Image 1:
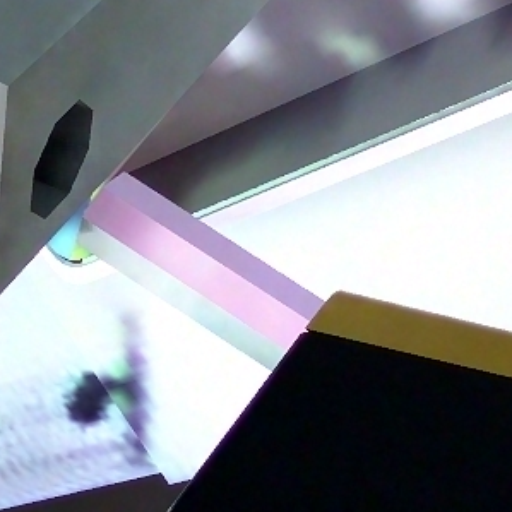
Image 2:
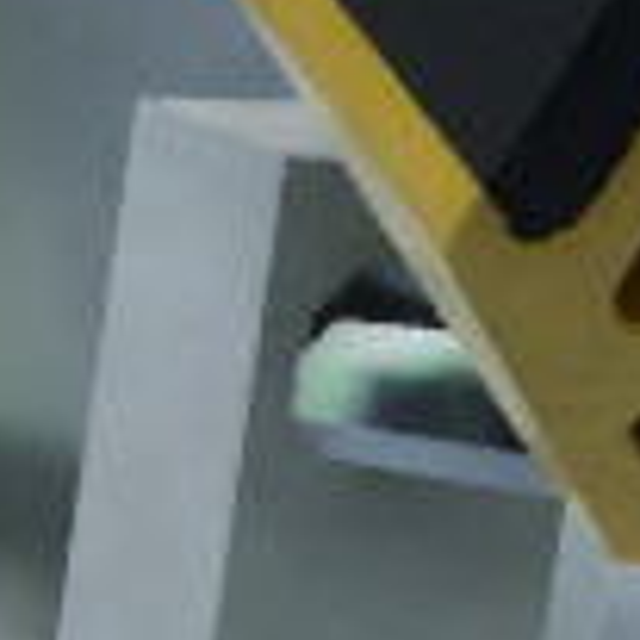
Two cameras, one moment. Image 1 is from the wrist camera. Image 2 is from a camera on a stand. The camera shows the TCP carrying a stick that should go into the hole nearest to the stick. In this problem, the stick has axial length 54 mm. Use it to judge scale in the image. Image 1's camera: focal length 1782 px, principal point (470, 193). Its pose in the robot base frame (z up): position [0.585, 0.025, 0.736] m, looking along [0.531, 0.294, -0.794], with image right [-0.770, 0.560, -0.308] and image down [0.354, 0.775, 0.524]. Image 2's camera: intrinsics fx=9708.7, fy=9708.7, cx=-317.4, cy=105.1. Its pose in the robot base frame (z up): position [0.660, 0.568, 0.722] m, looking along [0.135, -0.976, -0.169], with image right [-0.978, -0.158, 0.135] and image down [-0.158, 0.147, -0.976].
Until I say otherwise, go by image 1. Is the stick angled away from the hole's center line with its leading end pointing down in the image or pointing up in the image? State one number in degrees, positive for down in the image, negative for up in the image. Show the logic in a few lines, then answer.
Leading end at (105, 210)
20 mm back along its center line: (293, 332)
If it were straight, that would be at (315, 294)
The difference has a component of 44.2 px down in the image
At about 11.8 px/mm, that's 44.2 / 11.8 = 3.7 mm
Its tail end leans asin(3.7 / 20) = 11° that way, so its leading end points up in the image
Answer: -11

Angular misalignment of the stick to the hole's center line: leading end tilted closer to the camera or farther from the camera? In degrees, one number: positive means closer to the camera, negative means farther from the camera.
-3

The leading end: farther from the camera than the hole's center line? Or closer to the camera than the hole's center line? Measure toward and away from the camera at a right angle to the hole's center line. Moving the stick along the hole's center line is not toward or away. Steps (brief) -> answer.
Image 1: leading end at (105, 210), hole at (62, 159)
Image 2: leading end at (355, 390), hole at (383, 354)
Let g be the gap along the axis, d the offset away from image 1's camera, and s the offset downward in image 1
s ≈ 2.7 mm
In image 1 it looks 5.0 mm out along the axis: 0.94 g + 0.33 d = 5.0
In image 2 it looks 2.4 mm across the axis (down is positive): 0.91 d - 0.41 s = 2.4
Solving: g = 4.0 mm, d = 3.9 mm
Answer: Farther
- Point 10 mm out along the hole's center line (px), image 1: (168, 201)
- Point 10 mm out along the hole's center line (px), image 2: (491, 398)
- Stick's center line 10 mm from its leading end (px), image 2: (449, 405)
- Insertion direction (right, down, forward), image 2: [-0.52, -0.21, 0.83]
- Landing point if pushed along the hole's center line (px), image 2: (313, 373)
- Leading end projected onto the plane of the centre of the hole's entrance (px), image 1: (64, 194)
